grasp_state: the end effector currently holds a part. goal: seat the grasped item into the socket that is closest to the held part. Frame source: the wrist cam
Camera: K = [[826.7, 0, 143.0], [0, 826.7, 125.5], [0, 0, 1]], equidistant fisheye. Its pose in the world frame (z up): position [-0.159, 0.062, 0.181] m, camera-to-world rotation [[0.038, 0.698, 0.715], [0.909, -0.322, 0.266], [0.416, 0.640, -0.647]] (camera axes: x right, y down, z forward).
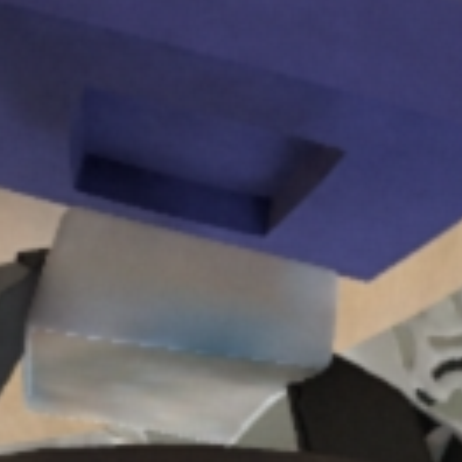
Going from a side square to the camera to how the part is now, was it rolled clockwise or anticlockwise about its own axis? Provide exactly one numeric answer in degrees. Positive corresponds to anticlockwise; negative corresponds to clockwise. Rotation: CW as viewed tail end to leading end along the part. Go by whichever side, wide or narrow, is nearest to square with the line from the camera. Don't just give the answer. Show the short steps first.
Across its leading end, its midline runs from [54, 271] to [290, 333]
Square to the camera, that would run from [54, 276] to [293, 329]
So it's rolled about 5° clockwise
=> -5
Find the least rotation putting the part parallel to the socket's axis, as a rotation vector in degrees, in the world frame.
[2, 11, 8]
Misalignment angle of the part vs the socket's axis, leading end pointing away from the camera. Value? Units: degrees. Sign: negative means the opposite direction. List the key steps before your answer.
If it were straight, the part would be seen about 78° from end-on
It's seen about 65° from end-on
Its tail end leans 78 - 65 = 13° nearer to the camera, so its leading end points further from the camera
=> 13
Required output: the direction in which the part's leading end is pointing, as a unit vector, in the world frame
[-0.10, 0.60, -0.79]
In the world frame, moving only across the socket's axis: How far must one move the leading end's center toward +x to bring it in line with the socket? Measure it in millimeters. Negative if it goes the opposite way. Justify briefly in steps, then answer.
Move to the right ≈ -3.9 mm, along [0.14, 0.79, 0.60]
Move further from the camera ≈ 2.6 mm, along [0.93, 0.09, -0.35]
x: -3.9 × 0.14 + 2.6 × 0.93 = 1.9 mm
=> 1.9
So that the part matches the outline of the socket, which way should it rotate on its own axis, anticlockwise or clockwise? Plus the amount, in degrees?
anticlockwise, 1°
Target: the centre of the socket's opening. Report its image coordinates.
[186, 173]
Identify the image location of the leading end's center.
[173, 304]
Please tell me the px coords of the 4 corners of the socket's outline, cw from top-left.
[69, 77], [348, 150], [270, 241], [69, 189]
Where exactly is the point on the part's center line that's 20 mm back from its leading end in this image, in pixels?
[153, 392]
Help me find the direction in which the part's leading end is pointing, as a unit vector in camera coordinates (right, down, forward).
[0.22, -0.77, 0.60]
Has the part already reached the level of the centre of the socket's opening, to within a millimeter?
no
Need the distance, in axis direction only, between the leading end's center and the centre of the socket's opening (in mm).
29.7 mm
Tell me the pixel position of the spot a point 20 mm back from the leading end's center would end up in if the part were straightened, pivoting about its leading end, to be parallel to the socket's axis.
[150, 397]
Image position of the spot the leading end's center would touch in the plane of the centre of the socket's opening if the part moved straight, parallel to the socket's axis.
[204, 173]
